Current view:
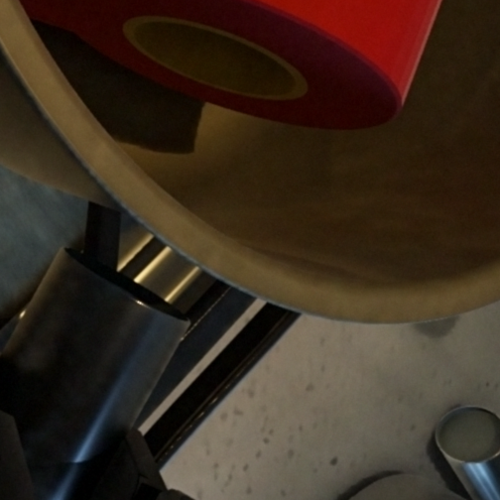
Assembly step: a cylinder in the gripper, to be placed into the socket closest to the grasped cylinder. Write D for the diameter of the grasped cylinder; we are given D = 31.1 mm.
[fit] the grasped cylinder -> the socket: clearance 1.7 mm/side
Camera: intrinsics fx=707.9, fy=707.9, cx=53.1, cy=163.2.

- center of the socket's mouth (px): (212, 60)
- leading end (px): (125, 283)
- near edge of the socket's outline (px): (222, 35)
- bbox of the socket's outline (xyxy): [133, 21, 295, 95]
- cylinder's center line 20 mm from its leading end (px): (79, 365)
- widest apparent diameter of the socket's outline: 171 px
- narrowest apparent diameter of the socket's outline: 49 px
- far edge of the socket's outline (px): (204, 81)
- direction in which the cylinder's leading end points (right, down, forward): [0.49, -0.87, -0.01]
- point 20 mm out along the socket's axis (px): (176, 150)
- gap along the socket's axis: 49.1 mm
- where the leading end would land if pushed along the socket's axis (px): (209, 70)
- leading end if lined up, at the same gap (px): (123, 284)
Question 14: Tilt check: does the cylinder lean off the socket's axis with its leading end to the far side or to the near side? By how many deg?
near side, 3.5 degrees
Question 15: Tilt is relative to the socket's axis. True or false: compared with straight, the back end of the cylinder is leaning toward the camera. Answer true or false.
false
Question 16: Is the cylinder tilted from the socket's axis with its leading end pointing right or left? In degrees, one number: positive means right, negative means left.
7.8
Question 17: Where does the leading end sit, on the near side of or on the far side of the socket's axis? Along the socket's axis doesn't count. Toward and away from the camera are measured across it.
far side
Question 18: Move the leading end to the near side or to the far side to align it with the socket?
near side
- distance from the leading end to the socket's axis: 7.9 mm
